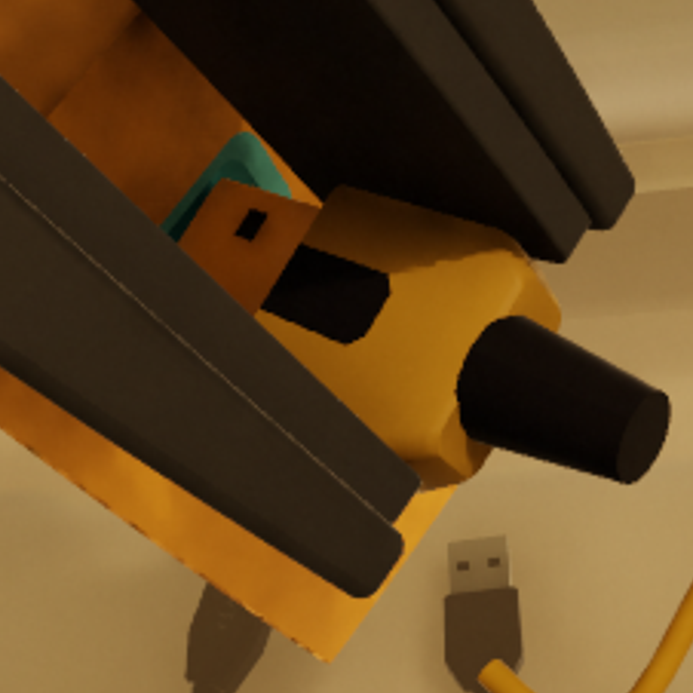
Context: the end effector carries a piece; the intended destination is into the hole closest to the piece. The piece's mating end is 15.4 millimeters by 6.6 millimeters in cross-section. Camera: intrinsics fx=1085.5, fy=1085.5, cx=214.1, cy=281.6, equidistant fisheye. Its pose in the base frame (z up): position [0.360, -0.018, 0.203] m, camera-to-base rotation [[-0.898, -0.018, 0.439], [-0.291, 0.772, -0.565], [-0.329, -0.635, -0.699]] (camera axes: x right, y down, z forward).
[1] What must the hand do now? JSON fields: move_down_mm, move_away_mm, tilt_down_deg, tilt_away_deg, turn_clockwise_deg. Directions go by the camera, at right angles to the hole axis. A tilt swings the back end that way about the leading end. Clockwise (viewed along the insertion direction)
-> {"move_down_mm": 1.1, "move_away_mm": 3.2, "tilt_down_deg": 3, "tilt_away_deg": 9, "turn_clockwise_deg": 7}
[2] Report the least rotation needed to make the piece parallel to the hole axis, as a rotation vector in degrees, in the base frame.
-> [-4, -9, 1]
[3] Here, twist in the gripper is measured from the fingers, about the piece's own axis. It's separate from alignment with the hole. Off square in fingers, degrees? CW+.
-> -6°
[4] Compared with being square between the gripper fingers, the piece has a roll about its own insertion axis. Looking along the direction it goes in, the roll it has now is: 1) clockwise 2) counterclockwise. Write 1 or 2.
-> 2
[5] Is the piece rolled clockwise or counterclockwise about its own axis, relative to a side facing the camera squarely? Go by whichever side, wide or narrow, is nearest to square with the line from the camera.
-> clockwise
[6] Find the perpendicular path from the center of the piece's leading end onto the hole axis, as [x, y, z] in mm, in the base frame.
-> [-0.1, -0.3, -3.3]
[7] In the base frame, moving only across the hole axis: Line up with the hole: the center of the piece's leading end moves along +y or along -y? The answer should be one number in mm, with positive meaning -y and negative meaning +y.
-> 0.3
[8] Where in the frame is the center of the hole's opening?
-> [191, 269]
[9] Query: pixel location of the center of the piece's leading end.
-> [195, 255]
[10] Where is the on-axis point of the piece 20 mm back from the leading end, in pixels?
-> [385, 332]
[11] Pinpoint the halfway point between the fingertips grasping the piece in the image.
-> [379, 334]
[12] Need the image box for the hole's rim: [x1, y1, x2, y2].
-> [91, 149, 279, 385]
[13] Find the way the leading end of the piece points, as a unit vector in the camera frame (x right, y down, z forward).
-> [-0.60, -0.26, 0.75]
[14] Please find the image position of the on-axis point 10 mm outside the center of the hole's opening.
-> [281, 316]
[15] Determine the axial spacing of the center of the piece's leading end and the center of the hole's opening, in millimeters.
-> 2.6
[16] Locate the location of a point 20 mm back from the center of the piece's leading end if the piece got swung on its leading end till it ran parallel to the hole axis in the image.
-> [403, 361]
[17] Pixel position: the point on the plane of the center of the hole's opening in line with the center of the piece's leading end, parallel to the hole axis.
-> [173, 244]
